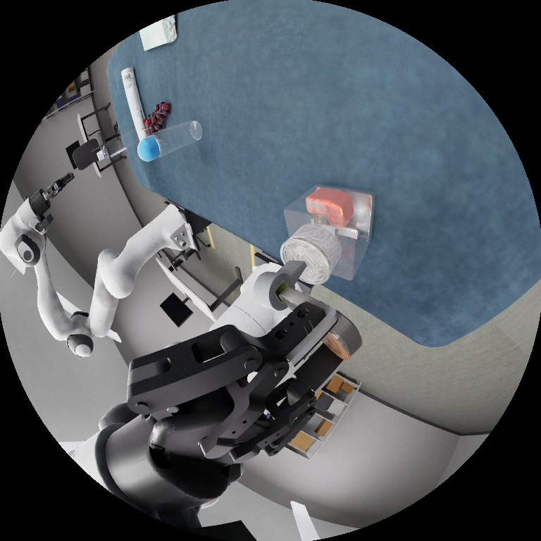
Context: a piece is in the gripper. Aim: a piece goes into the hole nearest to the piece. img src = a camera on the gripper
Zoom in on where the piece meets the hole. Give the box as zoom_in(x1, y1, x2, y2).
zoom_in(250, 230, 350, 330)
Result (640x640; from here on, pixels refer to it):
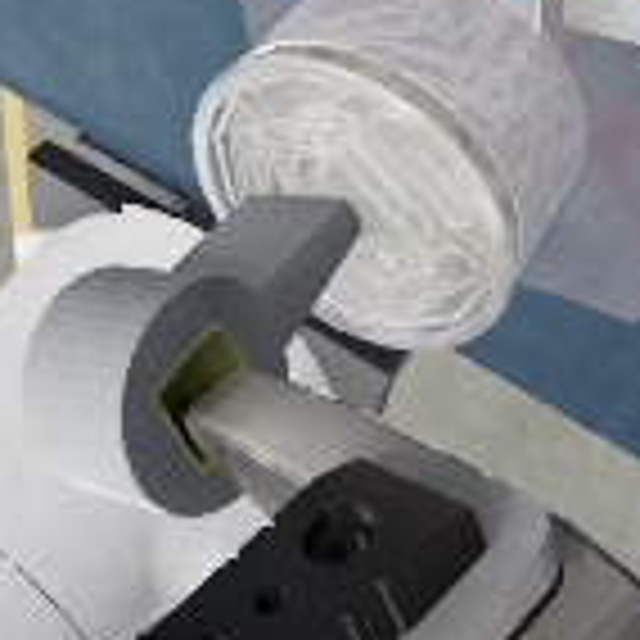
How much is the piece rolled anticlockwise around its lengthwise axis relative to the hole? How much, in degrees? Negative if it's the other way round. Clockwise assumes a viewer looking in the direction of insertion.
0
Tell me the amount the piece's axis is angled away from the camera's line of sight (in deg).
38°
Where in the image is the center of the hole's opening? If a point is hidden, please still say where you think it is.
(210, 399)
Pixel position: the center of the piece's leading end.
(217, 398)
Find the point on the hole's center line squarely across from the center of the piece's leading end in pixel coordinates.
(228, 402)
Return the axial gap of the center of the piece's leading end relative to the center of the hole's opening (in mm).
3 mm
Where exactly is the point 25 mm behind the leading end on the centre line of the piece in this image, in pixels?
(313, 474)
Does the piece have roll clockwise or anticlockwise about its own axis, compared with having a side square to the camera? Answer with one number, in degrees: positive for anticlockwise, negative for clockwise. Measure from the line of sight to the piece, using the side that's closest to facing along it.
-18
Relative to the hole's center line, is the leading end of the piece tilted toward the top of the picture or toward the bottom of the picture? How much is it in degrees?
up, 16°
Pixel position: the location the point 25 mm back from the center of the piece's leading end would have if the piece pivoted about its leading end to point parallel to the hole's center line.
(357, 427)
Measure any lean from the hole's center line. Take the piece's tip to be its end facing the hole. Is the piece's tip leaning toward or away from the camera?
It's leaning away from the camera.
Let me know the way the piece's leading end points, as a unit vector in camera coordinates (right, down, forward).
[-0.43, -0.29, 0.86]
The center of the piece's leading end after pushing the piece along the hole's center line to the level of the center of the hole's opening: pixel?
(200, 395)
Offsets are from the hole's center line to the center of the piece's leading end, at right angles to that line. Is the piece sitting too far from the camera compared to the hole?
No
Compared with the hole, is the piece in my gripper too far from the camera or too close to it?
It's too close to the camera.
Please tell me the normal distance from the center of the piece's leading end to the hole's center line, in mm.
2 mm
